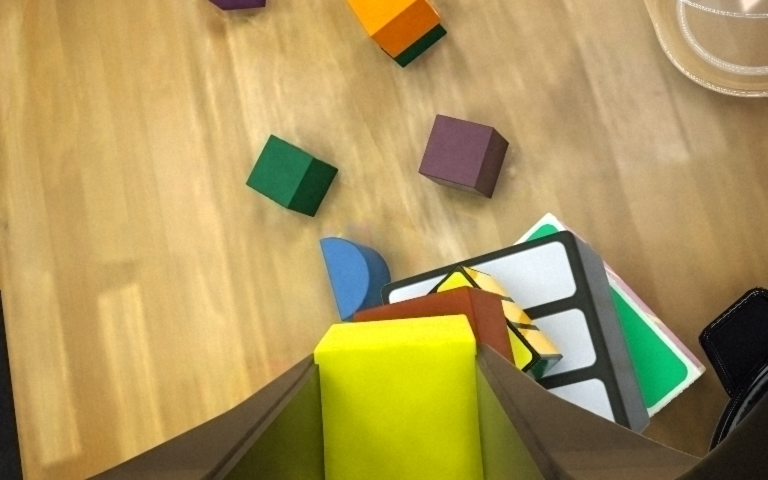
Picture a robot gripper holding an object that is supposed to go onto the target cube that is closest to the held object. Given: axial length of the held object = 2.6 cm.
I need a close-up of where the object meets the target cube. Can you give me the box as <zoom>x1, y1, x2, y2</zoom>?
<zoom>310, 200, 590, 480</zoom>
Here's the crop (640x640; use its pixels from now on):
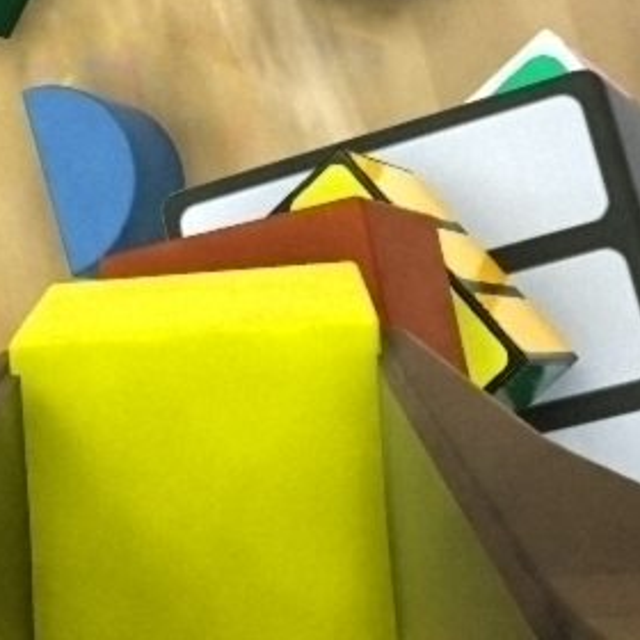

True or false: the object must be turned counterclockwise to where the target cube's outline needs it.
True

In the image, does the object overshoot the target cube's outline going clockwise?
Yes.

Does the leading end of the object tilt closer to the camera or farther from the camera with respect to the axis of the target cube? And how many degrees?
Farther, 19°

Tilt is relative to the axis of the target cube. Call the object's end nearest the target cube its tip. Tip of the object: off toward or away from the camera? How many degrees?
Away, 19°

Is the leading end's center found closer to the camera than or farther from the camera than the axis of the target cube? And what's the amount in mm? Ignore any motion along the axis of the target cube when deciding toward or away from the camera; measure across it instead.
Farther, 1 mm

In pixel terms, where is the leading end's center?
(214, 424)

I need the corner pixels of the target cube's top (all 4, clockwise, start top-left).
(92, 257), (360, 191), (424, 494), (144, 545)

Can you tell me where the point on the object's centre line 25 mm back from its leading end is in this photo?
(207, 508)

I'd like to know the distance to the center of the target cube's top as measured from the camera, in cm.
15.9 cm

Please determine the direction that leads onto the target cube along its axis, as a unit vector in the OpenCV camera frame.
[0.39, 0.13, 0.91]

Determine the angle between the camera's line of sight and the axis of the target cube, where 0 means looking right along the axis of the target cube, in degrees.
20°

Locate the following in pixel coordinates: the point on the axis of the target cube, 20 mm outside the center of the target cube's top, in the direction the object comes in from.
(160, 373)

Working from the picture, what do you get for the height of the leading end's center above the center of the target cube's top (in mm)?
7 mm

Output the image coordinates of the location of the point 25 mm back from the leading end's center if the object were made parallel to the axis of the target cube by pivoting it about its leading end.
(84, 438)

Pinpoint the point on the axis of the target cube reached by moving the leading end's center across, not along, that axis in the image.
(220, 371)

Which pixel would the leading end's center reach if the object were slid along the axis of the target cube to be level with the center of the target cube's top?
(245, 421)
